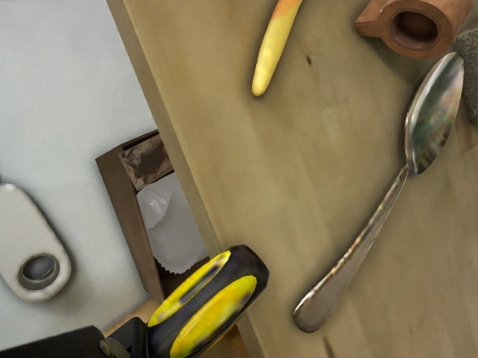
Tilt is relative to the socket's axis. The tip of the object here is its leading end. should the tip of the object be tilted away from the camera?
no
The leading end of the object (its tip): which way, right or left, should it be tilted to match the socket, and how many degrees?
Left, 12°
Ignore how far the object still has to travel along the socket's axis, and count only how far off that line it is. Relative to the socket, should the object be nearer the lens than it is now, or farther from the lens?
Nearer
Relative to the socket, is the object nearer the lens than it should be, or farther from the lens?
Farther
